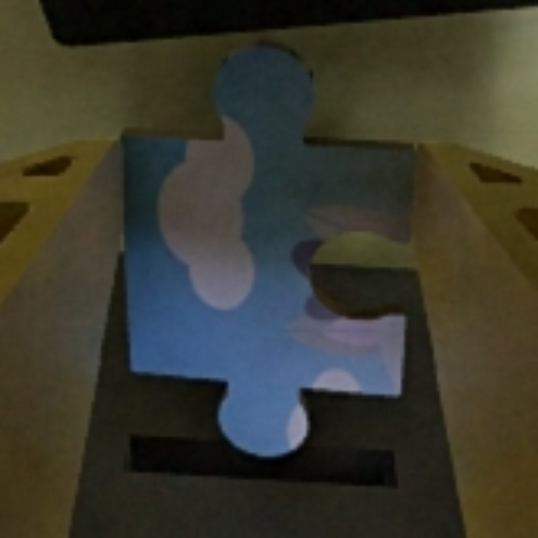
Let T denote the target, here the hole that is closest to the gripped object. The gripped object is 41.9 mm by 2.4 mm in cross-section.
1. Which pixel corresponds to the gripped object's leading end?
(263, 448)
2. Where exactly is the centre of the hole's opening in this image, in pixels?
(260, 460)
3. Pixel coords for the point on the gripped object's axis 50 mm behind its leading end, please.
(264, 174)
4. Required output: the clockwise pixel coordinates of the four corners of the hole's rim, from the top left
(129, 434), (393, 450), (398, 488), (122, 471)
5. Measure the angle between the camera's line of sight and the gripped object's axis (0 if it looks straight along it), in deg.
40 degrees
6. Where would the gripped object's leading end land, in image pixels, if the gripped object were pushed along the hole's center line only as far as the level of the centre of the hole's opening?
(261, 463)
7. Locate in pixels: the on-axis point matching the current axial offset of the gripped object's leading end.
(262, 445)
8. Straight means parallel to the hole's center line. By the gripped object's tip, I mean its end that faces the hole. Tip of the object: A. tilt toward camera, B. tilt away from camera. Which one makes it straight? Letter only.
B
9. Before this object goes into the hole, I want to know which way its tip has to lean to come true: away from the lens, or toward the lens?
Away from the lens
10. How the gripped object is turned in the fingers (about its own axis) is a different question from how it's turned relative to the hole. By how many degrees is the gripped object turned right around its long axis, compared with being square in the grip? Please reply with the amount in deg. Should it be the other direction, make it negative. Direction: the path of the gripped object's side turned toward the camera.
-6
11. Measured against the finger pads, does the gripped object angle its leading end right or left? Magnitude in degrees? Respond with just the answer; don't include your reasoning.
Right, 1 degree
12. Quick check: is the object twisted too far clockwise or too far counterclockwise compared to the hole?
clockwise
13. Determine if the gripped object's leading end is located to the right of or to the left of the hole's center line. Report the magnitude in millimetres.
Right, 0.3 mm
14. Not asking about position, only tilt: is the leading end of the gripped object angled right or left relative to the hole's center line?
Right
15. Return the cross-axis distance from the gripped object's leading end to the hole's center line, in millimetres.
0.5 mm
